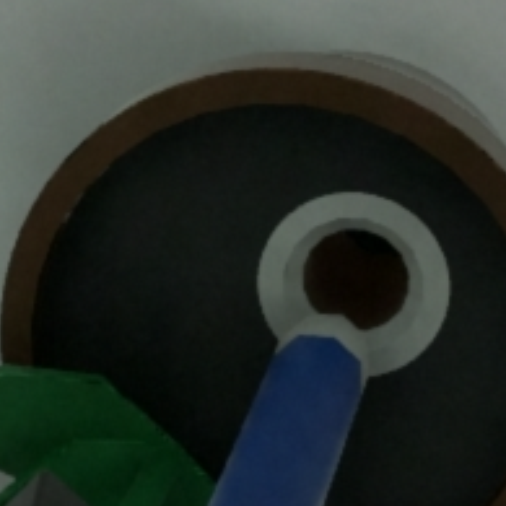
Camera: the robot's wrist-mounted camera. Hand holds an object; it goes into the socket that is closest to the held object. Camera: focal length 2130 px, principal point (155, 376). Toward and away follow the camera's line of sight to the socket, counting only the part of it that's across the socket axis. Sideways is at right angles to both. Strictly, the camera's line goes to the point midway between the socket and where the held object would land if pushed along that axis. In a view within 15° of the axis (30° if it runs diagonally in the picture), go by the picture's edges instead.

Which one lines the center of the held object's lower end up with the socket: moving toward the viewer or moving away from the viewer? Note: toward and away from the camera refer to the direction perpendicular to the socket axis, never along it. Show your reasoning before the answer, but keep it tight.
Leading end at (328, 346), socket at (352, 286)
Gap along the axis ≈ 1.3 mm
Pushed straight in, it lands at (330, 342)
Its miss has a component of 60.6 px away from the viewer
Scale that way ≈ 8.26 px/mm
Offset = 60.6 / 8.26 = 7.3 mm
So: toward
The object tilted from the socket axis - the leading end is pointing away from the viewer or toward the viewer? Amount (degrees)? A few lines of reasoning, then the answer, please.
Leading end at (328, 346)
30 mm back along its center line: (275, 481)
If it were straight, that would be at (289, 435)
The difference has a component of 49.7 px away from the viewer
At about 8.99 px/mm, that's 49.7 / 8.99 = 5.5 mm
Its rear end leans asin(5.5 / 30) = 11° that way, so its leading end points toward the viewer
So: 11° toward
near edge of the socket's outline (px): (378, 227)
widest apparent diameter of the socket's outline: 132 px
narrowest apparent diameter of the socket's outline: 125 px
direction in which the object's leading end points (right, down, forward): [0.25, -0.48, 0.84]
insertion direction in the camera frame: [0.21, -0.32, 0.93]
